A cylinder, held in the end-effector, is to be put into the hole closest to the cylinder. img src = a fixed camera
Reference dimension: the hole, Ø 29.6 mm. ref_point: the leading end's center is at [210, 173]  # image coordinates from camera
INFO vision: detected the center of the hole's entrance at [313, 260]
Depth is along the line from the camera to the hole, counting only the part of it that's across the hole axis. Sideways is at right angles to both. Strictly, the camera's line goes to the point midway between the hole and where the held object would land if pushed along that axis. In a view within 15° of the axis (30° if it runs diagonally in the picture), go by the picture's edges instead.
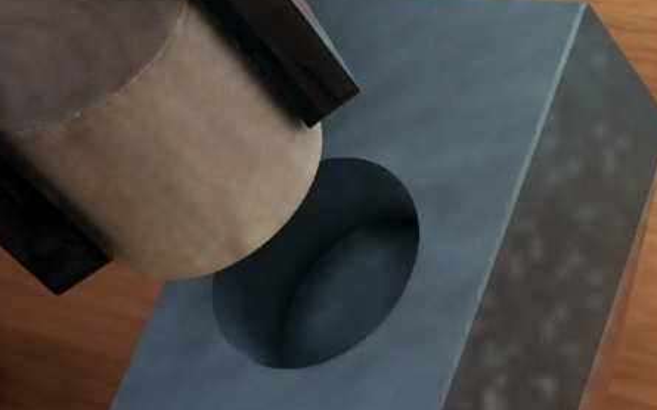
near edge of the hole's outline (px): [385, 320]
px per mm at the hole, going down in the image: 8.0
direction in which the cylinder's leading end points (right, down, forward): [0.31, 0.54, 0.78]
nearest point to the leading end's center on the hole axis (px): [213, 174]
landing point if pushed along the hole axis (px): [311, 259]

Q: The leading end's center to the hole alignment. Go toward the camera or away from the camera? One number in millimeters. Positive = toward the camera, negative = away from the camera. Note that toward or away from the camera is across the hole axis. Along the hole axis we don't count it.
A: 0

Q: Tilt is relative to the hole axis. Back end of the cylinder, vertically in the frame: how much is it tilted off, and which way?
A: 5°, up
